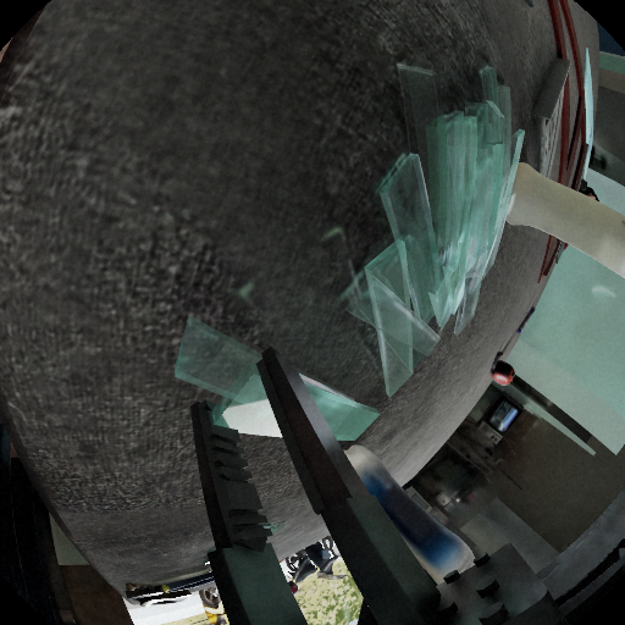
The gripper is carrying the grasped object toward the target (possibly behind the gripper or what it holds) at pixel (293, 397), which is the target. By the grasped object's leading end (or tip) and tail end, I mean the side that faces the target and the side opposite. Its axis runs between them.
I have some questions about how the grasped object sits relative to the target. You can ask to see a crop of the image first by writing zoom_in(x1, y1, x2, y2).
zoom_in(60, 210, 440, 590)
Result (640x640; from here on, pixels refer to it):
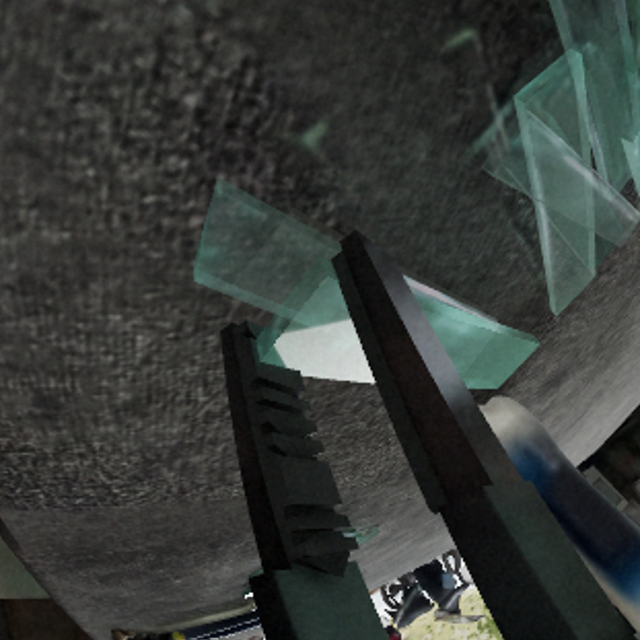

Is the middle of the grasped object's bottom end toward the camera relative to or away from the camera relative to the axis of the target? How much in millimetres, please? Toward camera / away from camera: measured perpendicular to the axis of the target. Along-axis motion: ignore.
toward, 4 mm

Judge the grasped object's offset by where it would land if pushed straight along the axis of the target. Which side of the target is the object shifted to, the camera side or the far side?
The camera side, 4 mm.

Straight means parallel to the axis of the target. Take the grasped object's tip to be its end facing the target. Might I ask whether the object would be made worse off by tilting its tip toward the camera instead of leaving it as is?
Yes

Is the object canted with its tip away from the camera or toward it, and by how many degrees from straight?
Tip toward the camera, 4°

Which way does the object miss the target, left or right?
right

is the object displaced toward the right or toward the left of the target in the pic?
toward the right
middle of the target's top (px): (394, 315)
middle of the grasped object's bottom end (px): (441, 346)
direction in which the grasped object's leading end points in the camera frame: [-0.58, -0.53, 0.62]
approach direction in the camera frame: [-0.56, -0.49, 0.67]
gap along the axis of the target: 20 mm
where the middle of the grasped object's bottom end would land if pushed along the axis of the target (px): (402, 299)
